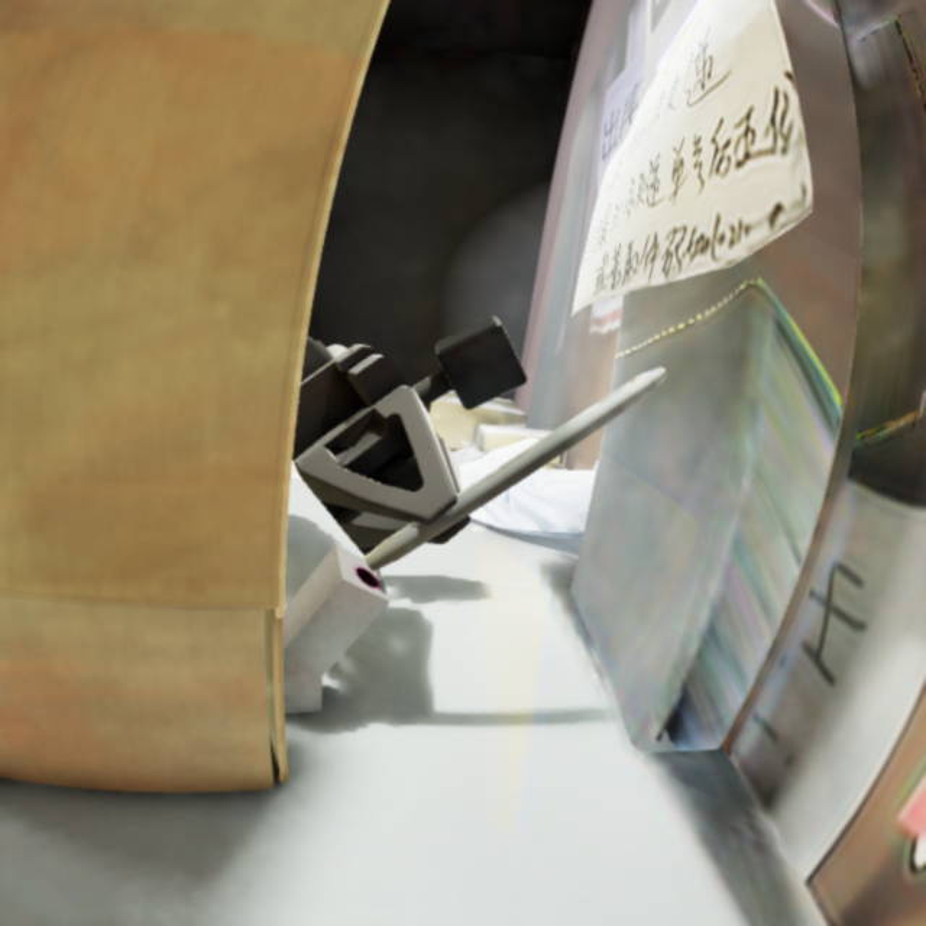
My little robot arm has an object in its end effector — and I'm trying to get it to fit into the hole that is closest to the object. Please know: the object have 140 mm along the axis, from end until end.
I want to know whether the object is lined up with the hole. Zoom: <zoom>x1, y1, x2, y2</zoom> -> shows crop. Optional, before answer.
<zoom>320, 480, 470, 630</zoom>
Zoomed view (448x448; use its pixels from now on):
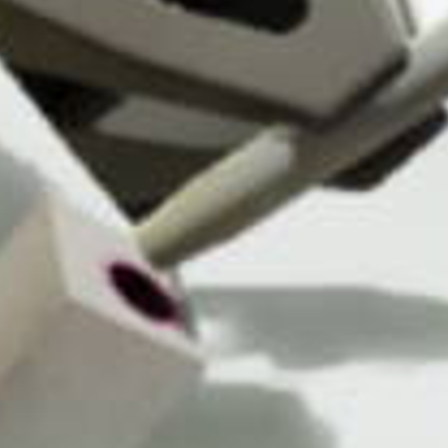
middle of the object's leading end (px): (146, 252)
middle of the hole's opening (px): (141, 292)
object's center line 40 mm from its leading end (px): (415, 79)
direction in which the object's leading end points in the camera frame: [-0.84, 0.54, -0.08]
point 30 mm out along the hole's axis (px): (290, 116)
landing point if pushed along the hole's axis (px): (128, 274)
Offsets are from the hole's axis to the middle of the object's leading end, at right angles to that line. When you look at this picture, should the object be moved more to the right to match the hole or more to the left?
right
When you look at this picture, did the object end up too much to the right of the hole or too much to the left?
left
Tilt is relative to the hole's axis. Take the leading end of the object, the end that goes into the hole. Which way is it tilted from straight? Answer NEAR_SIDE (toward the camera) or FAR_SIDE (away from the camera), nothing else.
NEAR_SIDE
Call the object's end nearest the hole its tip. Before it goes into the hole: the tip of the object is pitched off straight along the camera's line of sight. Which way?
Toward the lens
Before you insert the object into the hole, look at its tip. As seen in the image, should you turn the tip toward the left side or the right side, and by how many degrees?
The right side, 17 degrees
